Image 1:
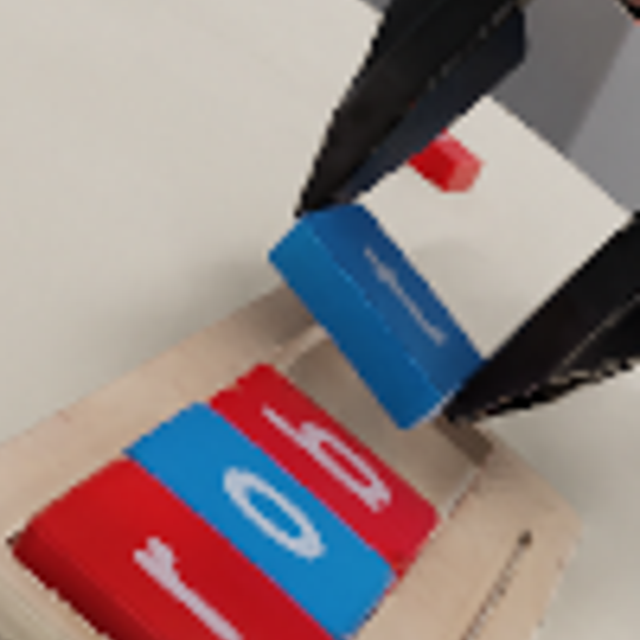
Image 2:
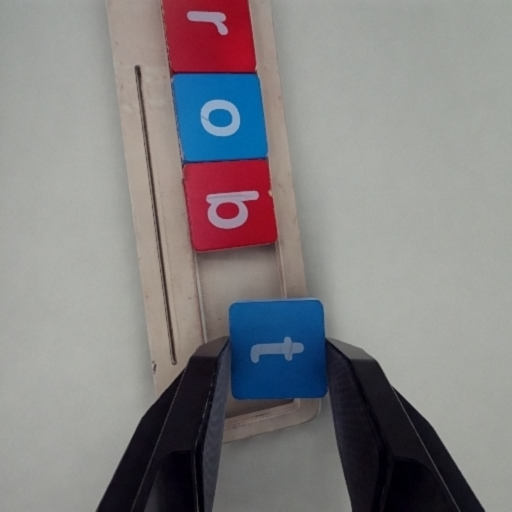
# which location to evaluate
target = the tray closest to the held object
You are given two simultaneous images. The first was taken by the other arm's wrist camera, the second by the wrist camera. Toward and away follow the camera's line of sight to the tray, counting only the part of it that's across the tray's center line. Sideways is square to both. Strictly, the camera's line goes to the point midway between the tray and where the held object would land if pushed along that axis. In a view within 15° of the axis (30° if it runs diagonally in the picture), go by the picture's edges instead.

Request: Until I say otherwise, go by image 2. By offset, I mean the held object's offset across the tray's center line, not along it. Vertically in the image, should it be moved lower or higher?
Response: Higher
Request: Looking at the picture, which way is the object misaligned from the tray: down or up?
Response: Down
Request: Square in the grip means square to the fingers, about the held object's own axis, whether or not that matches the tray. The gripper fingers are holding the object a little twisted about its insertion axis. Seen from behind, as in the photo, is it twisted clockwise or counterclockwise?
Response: Counterclockwise
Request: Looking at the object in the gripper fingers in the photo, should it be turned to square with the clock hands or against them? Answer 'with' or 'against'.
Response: with
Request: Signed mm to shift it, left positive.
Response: 9.3 mm
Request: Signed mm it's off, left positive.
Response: -9.3 mm
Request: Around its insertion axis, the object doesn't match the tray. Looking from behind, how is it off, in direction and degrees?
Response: Clockwise by 5.4°
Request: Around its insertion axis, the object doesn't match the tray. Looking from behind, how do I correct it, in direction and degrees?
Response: Counter-clockwise by 5.4°
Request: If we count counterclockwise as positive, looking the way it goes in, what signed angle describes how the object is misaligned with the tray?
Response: -5.4°
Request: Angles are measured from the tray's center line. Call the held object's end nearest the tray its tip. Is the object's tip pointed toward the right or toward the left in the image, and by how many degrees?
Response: Toward the right, 13.8°
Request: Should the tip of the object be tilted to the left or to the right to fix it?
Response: The tip should be tilted to the left.
